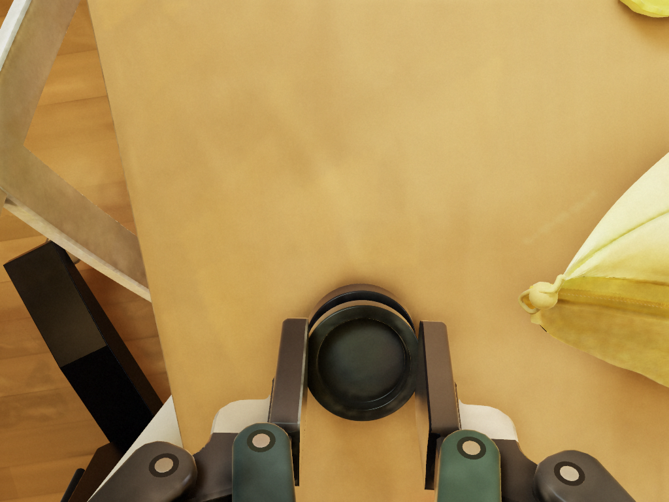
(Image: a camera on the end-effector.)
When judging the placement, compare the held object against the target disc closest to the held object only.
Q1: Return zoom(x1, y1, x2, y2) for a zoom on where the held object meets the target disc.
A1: zoom(220, 240, 440, 460)
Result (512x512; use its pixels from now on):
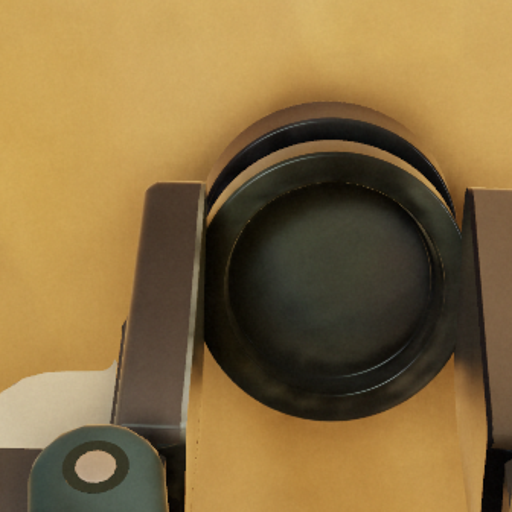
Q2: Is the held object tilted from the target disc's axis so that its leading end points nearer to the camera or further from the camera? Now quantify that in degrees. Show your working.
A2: If it were straight, the held object would be seen about 24° from end-on
It's seen about 16° from end-on
Its rear end leans 24 - 16 = 8° nearer to the camera, so its leading end points further from the camera
Answer: 8° further
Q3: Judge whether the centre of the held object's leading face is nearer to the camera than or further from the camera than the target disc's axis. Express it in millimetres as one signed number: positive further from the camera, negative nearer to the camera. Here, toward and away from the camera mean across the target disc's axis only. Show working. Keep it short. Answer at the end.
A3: Leading end at [329, 270], target disc at [328, 242]
Gap along the axis ≈ 6.4 mm
Pushed straight on, it lands at [326, 249]
Its miss has a component of 5.8 px further from the camera
Scale that way ≈ 7.67 px/mm
Offset = 5.8 / 7.67 = 0.8 mm
Answer: 0.8
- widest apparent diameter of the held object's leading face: 270 px
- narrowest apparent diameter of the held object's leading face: 259 px
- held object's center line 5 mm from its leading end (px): [331, 283]
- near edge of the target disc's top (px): [309, 119]
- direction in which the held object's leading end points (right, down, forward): [-0.02, -0.13, 0.99]
